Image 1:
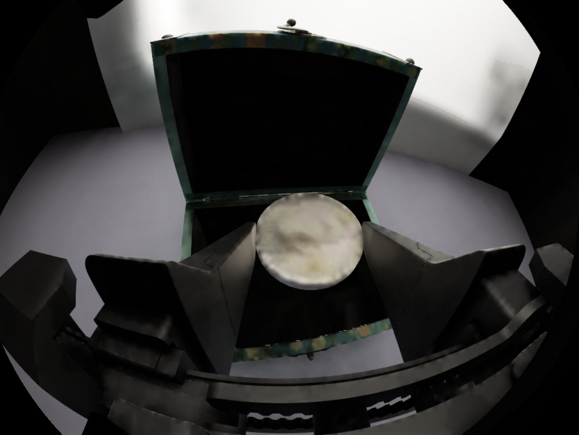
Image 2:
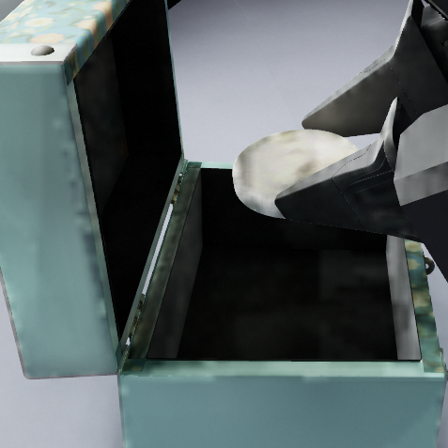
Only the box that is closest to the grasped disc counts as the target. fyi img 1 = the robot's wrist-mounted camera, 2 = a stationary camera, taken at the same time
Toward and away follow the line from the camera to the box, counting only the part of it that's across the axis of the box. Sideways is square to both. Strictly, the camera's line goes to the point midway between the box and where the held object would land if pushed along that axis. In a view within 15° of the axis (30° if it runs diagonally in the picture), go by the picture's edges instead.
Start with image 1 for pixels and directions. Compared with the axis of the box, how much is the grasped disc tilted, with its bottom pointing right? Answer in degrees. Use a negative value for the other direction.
8

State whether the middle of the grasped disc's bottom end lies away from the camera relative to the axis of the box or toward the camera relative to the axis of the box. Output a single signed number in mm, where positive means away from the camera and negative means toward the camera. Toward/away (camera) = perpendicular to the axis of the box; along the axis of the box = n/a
0

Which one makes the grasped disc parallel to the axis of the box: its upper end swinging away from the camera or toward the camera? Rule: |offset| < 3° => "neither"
neither

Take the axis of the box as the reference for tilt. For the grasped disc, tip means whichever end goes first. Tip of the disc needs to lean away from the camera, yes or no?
Yes
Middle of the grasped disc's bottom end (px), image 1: (309, 241)
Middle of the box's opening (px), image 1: (295, 263)
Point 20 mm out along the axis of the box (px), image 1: (300, 251)
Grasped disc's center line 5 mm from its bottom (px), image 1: (309, 235)
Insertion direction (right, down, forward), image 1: [-0.13, 0.55, 0.82]
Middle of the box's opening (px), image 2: (294, 249)
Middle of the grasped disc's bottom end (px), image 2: (299, 179)
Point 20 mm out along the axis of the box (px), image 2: (295, 212)
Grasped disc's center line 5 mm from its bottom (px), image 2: (298, 170)
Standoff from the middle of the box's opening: 36 mm
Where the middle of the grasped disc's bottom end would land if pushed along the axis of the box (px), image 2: (296, 247)
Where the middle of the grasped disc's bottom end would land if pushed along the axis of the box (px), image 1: (297, 265)

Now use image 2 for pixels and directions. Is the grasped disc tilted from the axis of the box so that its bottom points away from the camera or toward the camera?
Away

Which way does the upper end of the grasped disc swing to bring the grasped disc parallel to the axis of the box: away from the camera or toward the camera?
Away

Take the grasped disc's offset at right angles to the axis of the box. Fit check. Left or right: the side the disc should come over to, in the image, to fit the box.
Left

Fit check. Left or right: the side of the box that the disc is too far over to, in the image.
Right
